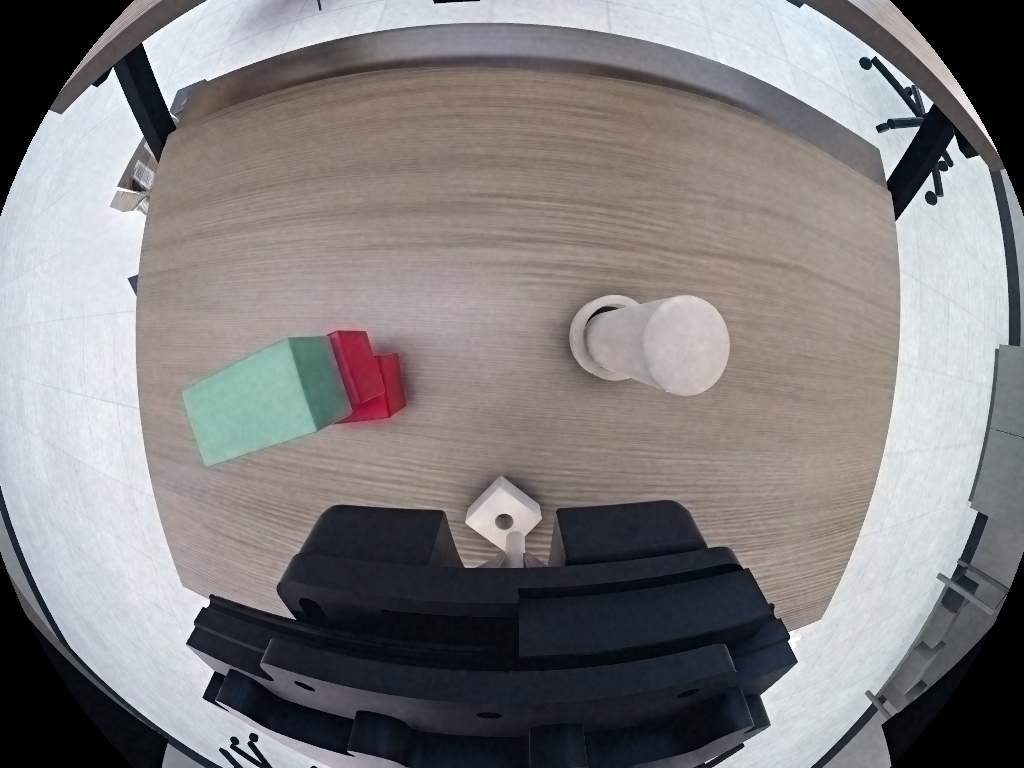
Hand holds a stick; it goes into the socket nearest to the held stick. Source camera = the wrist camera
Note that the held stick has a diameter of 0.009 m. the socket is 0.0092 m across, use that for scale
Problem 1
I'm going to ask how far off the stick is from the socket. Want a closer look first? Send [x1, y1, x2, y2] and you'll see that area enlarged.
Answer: [470, 490, 570, 590]
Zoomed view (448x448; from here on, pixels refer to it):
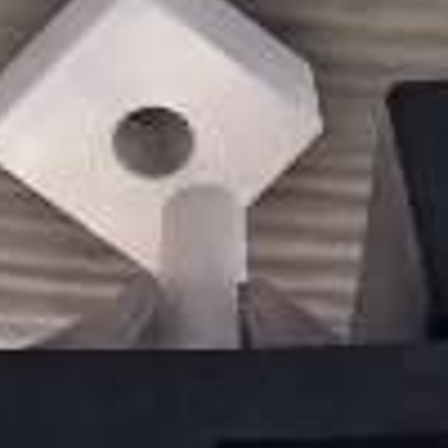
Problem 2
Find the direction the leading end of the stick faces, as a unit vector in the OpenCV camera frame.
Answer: [0.02, -0.02, 1.00]
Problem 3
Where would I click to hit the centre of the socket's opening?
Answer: (154, 144)
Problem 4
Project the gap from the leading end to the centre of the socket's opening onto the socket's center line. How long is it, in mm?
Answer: 16.6 mm
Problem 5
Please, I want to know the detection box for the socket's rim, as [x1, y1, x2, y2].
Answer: [113, 108, 195, 178]
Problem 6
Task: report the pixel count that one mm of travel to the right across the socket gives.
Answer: 8.6
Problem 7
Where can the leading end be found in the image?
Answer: (202, 218)
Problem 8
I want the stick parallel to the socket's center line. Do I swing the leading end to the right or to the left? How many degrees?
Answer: Left, 1°
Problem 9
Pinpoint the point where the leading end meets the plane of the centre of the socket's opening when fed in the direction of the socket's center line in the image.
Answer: (201, 146)
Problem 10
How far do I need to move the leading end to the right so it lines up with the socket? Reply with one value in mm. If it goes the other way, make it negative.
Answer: -5.5
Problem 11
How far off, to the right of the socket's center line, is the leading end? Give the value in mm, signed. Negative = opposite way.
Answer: 5.5
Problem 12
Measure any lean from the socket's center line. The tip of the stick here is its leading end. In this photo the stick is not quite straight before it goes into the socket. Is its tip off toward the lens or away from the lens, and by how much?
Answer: Away from the lens, 6°
